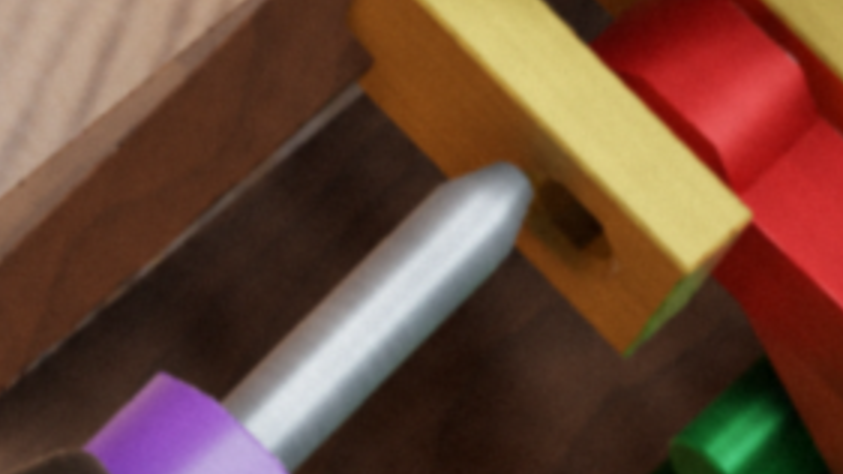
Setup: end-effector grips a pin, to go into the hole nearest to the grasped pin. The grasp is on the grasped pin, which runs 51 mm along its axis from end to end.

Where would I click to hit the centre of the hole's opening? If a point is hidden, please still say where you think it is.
(566, 227)
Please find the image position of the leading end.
(517, 176)
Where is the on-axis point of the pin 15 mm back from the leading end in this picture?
(352, 341)
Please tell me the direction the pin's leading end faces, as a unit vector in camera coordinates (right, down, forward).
[0.69, -0.69, 0.22]
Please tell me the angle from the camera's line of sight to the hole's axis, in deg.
66
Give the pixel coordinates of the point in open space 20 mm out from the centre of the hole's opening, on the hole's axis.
(339, 428)
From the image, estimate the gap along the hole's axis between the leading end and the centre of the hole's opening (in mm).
1
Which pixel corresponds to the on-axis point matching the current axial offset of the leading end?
(551, 241)
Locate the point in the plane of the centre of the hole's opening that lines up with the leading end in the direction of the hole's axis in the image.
(533, 162)
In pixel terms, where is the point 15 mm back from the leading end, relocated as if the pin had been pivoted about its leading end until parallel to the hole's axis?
(345, 327)
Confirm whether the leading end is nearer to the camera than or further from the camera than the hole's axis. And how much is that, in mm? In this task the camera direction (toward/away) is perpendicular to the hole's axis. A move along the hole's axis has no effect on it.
3 mm nearer
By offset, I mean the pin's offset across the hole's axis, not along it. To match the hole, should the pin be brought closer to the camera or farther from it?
Farther
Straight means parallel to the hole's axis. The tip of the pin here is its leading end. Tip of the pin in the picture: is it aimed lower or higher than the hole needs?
higher
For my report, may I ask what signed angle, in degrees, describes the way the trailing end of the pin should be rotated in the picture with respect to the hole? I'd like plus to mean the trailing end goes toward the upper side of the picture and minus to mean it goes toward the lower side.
+4°
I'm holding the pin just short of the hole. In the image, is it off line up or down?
up
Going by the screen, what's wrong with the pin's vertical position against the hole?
It's high
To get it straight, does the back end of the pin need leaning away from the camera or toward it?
Toward the camera
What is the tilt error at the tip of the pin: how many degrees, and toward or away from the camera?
4° toward the camera
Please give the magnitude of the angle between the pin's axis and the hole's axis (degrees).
5
